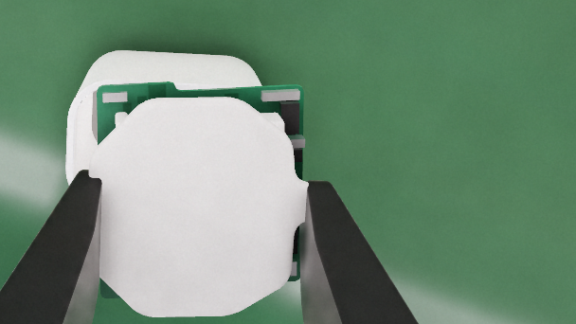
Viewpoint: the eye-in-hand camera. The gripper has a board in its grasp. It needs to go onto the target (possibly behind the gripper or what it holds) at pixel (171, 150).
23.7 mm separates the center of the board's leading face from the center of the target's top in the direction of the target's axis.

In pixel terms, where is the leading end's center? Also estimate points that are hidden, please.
[200, 190]
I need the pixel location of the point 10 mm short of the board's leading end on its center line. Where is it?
[202, 207]
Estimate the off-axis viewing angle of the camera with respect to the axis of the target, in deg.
14
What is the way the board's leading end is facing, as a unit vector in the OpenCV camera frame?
[0.01, -0.15, 0.99]
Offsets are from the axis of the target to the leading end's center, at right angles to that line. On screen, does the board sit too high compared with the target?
No
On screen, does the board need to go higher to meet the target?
Yes
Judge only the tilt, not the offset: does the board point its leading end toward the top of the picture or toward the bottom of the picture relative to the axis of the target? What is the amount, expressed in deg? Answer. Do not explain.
0°
